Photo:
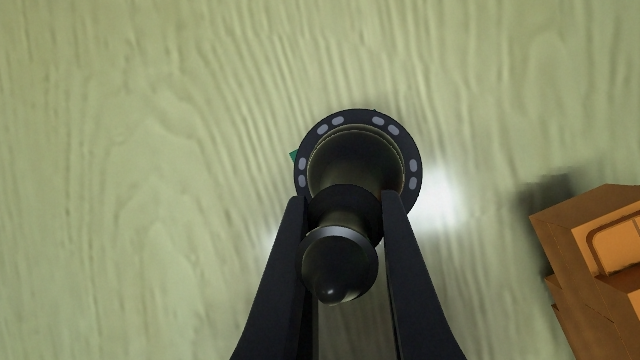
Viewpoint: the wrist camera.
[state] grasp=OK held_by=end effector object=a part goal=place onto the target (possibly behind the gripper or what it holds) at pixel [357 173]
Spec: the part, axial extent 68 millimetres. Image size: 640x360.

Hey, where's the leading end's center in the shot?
[356, 170]

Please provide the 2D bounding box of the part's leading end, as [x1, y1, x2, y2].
[309, 123, 404, 214]

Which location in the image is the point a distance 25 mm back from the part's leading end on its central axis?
[350, 200]

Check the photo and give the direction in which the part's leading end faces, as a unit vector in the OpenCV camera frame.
[0.14, -0.31, 0.94]

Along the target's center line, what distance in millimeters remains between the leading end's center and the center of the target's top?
Unclear when looking along the axis: probably 0 to 14 mm. A look from the side would help.

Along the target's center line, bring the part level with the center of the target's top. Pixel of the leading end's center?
[356, 170]

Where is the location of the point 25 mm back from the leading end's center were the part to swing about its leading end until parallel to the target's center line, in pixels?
[353, 171]

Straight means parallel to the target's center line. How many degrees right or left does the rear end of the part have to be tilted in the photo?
2° right.

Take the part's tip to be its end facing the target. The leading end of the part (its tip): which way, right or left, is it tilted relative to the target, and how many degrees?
Right, 2°

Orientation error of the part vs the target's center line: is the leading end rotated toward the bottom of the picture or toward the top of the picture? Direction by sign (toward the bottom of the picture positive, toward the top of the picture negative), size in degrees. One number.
-16
